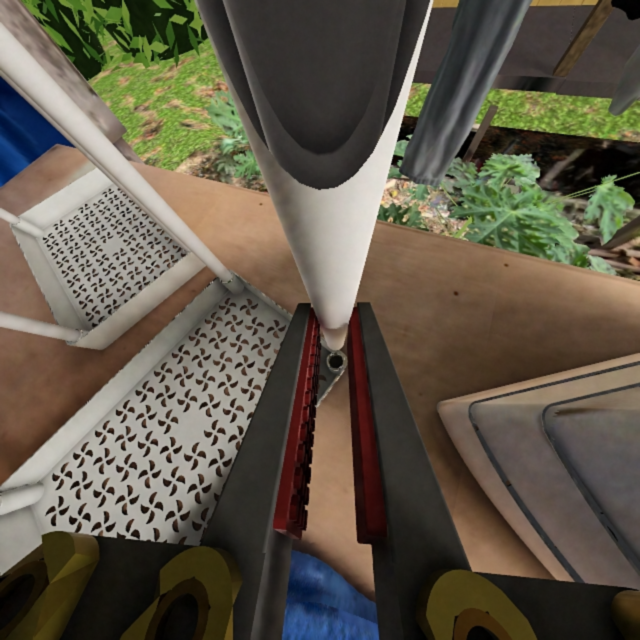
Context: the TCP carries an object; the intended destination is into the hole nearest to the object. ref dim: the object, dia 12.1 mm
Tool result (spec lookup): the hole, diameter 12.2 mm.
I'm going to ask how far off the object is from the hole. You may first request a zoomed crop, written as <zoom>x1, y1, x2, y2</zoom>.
<zoom>290, 280, 390, 380</zoom>
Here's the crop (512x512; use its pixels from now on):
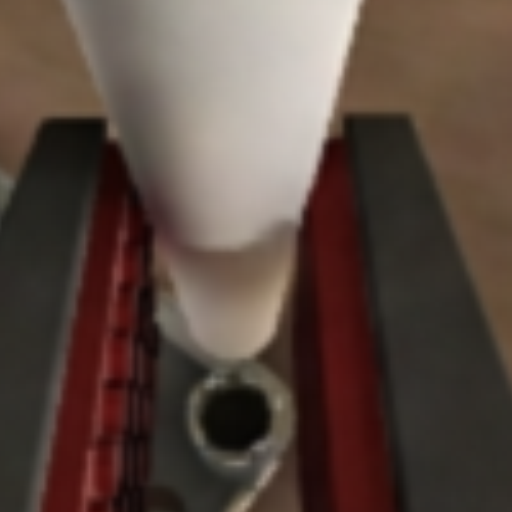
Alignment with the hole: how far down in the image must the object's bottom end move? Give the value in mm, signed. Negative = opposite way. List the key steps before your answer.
Lower end at (232,316), hole at (234,414)
Gap along the axis ≈ 34.3 mm
Pushed straight in, it lands at (239,366)
Its miss has a component of 48.3 px up in the image
Scale that way ≈ 5.87 px/mm
Offset = 48.3 / 5.87 = 8.2 mm
Answer: +8.2
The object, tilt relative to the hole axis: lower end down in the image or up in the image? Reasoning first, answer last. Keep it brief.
Lower end at (232,316)
50 mm back along its center line: (228,244)
If it were straight, that would be at (215,185)
The difference has a component of 57.7 px down in the image
At about 10.01 px/mm, that's 57.7 / 10.01 = 5.8 mm
Its top leans asin(5.8 / 50) = 7° that way, so its lower end points up in the image
Answer: Up
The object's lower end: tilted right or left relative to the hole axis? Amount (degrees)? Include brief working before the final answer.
Lower end at (232,316)
50 mm back along its center line: (228,244)
If it were straight, that would be at (215,185)
The difference has a component of 11.4 px right
At about 10.68 px/mm, that's 11.4 / 10.68 = 1.1 mm
Its top leans asin(1.1 / 50) = 1° that way, so its lower end points left
Answer: 1 degree left
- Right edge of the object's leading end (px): (276,315)
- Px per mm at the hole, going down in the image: 6.0
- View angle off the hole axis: 9 degrees
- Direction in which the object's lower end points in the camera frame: [0.08, 0.24, 0.97]
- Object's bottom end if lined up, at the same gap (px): (226,375)
